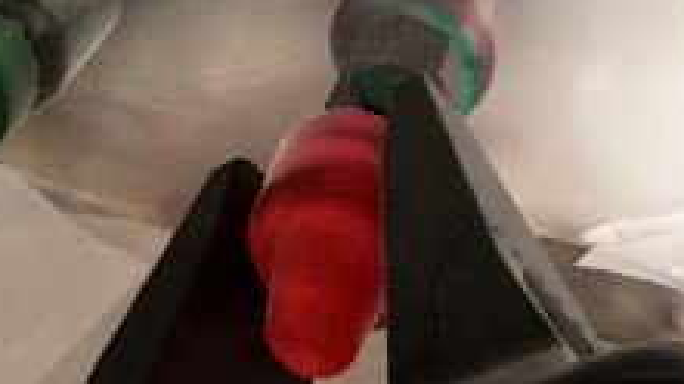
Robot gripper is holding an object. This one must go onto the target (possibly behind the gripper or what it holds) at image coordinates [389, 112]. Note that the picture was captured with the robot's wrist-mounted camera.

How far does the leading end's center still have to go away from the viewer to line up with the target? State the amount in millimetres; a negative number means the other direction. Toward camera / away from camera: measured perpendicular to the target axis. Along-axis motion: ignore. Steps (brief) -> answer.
Leading end at (360, 187), target at (389, 112)
Gap along the axis ≈ 17.3 mm
Pushed straight on, it lands at (384, 125)
Its miss has a component of 13.6 px away from the viewer
Scale that way ≈ 6.92 px/mm
Offset = 13.6 / 6.92 = 2.0 mm
So: -2.0
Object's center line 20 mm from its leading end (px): (326, 275)
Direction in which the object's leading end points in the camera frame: [0.21, -0.39, 0.90]
